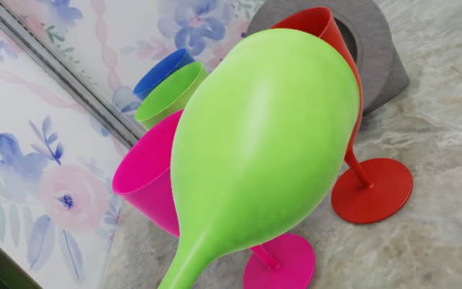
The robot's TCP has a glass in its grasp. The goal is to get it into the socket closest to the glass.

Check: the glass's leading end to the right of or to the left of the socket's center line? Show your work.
Leading end at (283, 100), socket at (313, 58)
Gap along the axis ≈ 171.1 mm
Pushed straight in, it lands at (309, 62)
Its miss has a component of 2.8 px left
Scale that way ≈ 1.02 px/mm
Offset = 2.8 / 1.02 = 2.7 mm
So: Left
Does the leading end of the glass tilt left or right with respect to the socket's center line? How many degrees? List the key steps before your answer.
Leading end at (283, 100)
50 mm back along its center line: (256, 148)
If it were straight, that would be at (266, 125)
The difference has a component of 10.6 px left
At about 2.14 px/mm, that's 10.6 / 2.14 = 5.0 mm
Its tail end leans asin(5.0 / 50) = 6° that way, so its leading end points right
So: Right, 6°
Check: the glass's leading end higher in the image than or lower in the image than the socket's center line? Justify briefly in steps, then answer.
Leading end at (283, 100), socket at (313, 58)
Gap along the axis ≈ 171.1 mm
Pushed straight in, it lands at (309, 62)
Its miss has a component of 4.5 px toward the bottom of the picture
Scale that way ≈ 1.02 px/mm
Offset = 4.5 / 1.02 = 4.4 mm
So: Lower
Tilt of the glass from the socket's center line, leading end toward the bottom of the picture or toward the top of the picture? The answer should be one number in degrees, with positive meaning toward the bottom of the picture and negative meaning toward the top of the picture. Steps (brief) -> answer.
Leading end at (283, 100)
50 mm back along its center line: (256, 148)
If it were straight, that would be at (266, 125)
The difference has a component of 25.4 px toward the bottom of the picture
At about 2.06 px/mm, that's 25.4 / 2.06 = 12.3 mm
Its tail end leans asin(12.3 / 50) = 14° that way, so its leading end points toward the top of the picture
So: -14
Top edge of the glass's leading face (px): (282, 28)
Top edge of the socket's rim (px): (316, 13)
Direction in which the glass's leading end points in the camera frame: [0.37, -0.54, 0.76]
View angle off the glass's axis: 31°
